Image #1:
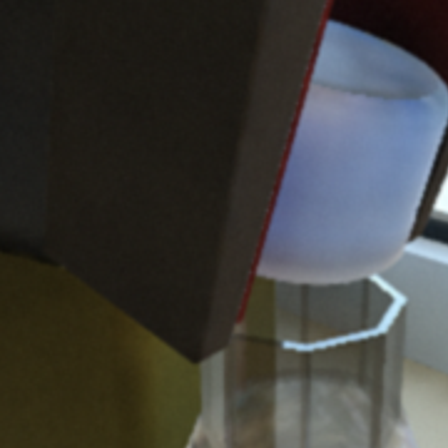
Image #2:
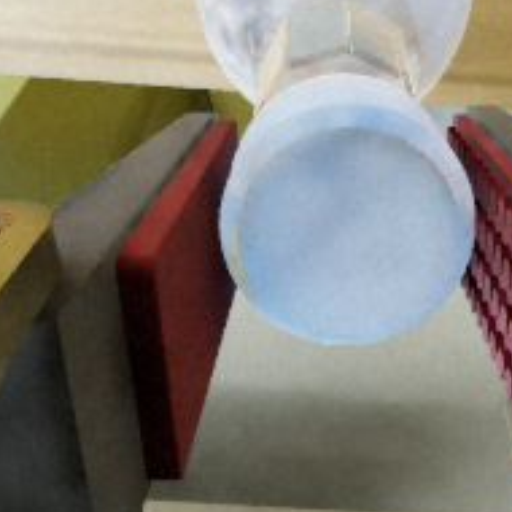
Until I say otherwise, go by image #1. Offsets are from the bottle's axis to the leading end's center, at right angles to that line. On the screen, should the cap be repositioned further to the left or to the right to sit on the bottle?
It should be repositioned further to the right.
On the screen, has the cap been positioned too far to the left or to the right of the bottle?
It has been positioned too far to the left.
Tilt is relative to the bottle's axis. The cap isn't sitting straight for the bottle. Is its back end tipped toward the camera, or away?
Toward
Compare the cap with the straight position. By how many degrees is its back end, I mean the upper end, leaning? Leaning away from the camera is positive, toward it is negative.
-12°
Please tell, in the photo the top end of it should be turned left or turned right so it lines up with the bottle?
left
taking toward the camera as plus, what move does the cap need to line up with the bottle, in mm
+1.8 mm
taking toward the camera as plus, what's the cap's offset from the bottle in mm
-1.8 mm
